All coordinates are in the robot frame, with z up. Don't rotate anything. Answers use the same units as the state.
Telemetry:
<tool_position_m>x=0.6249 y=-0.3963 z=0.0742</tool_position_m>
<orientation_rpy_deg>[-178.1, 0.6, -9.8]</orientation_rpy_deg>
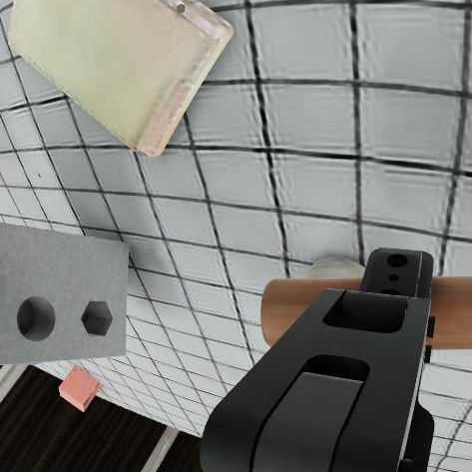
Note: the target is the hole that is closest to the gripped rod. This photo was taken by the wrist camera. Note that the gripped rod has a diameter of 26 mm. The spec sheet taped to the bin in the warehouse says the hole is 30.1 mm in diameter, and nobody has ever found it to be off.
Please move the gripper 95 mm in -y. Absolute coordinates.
x=0.6249 y=-0.4913 z=0.0742
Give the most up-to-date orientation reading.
[-178.1, 0.6, -9.8]
